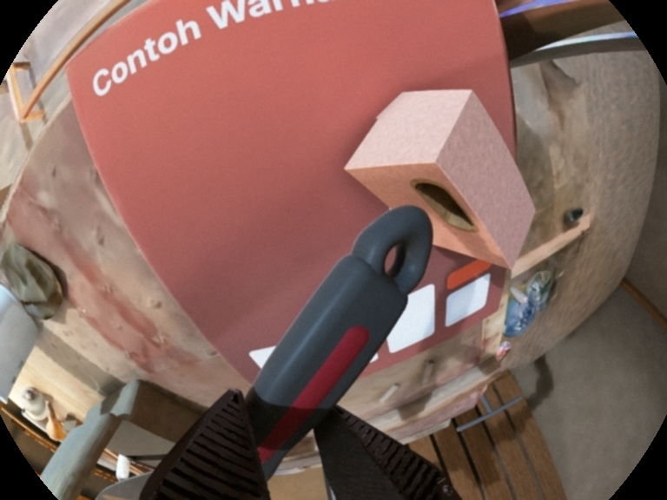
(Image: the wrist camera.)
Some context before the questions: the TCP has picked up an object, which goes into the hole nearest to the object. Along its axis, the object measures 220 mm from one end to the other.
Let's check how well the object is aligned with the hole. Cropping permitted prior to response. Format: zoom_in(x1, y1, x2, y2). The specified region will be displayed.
zoom_in(130, 70, 530, 470)
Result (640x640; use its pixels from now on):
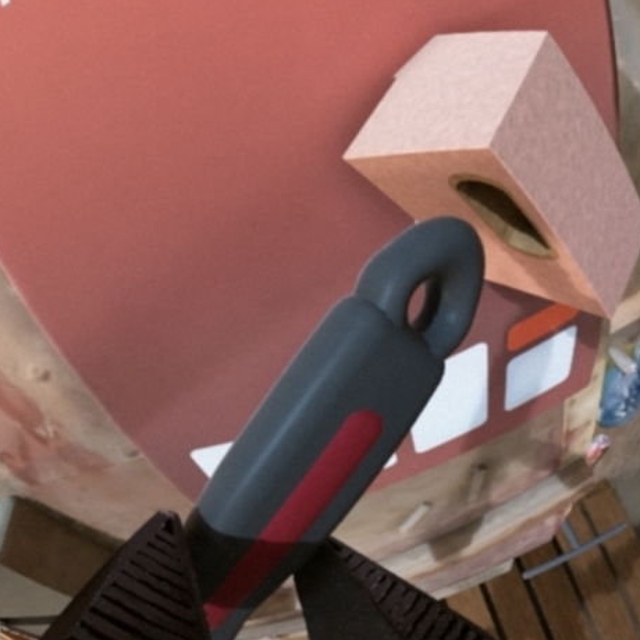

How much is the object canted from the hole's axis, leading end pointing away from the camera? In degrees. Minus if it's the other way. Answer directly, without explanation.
5

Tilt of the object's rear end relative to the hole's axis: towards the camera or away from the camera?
Towards

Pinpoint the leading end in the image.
(466, 223)

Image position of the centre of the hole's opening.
(505, 219)

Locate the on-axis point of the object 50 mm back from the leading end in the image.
(335, 423)

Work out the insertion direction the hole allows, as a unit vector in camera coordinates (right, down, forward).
[0.53, -0.85, 0.02]

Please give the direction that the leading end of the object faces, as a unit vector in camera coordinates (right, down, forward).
[0.56, -0.82, 0.10]

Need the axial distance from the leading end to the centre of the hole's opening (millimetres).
5.8 mm

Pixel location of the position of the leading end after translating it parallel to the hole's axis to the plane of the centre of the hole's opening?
(478, 202)
